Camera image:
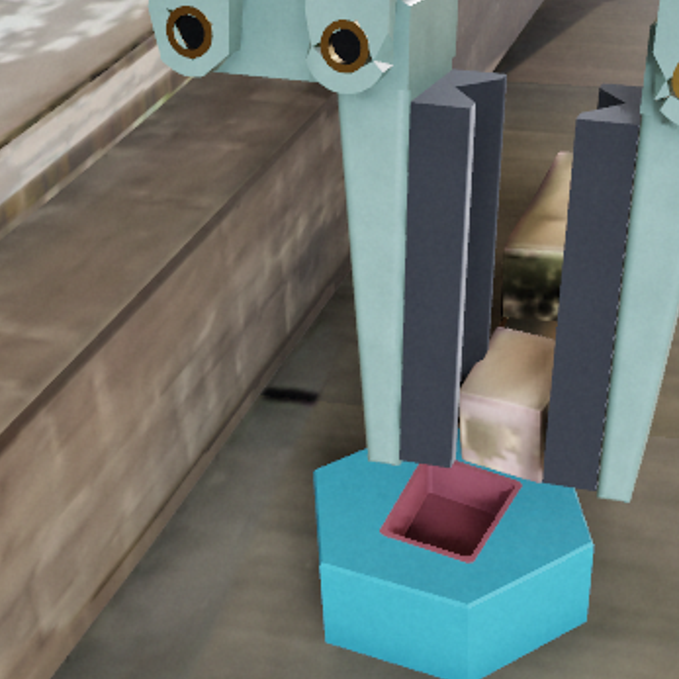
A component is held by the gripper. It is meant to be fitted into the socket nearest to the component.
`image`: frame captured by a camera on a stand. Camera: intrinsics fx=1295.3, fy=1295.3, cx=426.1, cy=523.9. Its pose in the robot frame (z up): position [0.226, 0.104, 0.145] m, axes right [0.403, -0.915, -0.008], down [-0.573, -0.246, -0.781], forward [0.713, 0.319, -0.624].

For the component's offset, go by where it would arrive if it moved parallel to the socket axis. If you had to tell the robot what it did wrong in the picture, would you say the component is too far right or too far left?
I'd say it's too far right.
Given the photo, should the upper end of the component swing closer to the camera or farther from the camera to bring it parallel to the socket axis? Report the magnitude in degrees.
farther, 2°
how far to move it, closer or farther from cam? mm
farther, 3.1 mm
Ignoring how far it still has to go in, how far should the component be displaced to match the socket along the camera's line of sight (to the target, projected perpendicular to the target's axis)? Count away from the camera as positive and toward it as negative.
+3.1 mm
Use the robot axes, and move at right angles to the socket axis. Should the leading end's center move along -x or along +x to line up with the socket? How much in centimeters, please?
-x, 0.10 cm
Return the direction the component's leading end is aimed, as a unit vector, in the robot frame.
[0.03, 0.01, -1.00]
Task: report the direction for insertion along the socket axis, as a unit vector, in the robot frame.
[0.00, 0.00, -1.00]
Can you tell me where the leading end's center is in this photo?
(518,434)
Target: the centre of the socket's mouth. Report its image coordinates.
(448,504)
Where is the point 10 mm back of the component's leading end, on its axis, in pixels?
(521,380)
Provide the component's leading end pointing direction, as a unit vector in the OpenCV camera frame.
[0.01, 0.76, 0.65]
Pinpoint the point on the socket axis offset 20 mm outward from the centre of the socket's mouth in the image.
(448,400)
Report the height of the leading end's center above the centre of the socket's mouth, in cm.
1.62 cm
